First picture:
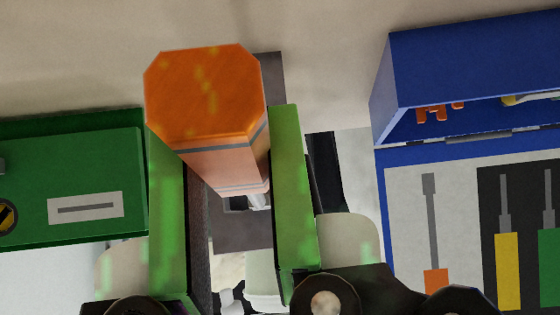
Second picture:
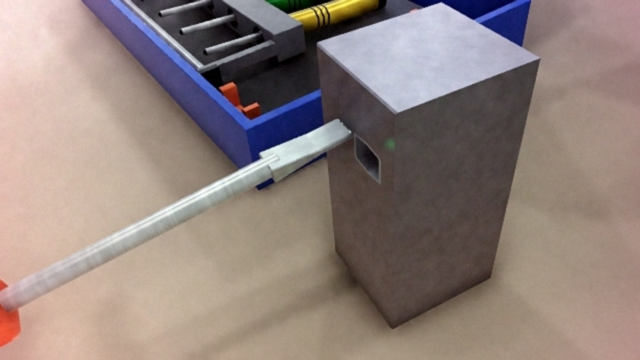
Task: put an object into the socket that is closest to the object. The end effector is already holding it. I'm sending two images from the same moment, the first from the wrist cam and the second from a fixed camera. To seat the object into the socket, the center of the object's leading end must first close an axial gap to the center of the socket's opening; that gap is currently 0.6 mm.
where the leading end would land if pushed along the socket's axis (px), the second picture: [347, 126]
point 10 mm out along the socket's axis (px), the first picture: [236, 201]
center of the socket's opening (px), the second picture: [367, 158]
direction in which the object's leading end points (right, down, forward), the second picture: [0.86, -0.46, 0.22]
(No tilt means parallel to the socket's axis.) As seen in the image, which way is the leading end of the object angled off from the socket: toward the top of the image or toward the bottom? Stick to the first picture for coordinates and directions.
bottom
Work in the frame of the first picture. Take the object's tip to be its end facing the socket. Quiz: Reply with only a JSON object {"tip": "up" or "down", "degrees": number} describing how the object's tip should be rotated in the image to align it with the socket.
{"tip": "up", "degrees": 7}
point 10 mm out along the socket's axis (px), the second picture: [336, 170]
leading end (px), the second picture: [345, 127]
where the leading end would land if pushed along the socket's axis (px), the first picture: [262, 207]
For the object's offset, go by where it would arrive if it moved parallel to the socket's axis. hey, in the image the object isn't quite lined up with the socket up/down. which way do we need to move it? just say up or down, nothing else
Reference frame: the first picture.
up
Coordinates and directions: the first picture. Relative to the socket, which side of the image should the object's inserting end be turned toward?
Left
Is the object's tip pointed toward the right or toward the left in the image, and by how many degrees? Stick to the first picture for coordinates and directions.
Toward the right, 2°
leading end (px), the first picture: [262, 207]
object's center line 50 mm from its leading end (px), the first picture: [254, 193]
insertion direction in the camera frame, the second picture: [0.89, -0.36, 0.29]
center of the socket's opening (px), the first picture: [238, 201]
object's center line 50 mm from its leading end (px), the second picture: [188, 208]
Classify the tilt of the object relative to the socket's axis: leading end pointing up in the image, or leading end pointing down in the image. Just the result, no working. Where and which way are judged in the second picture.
up
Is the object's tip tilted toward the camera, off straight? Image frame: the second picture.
Yes.
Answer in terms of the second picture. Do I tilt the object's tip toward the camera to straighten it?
No.
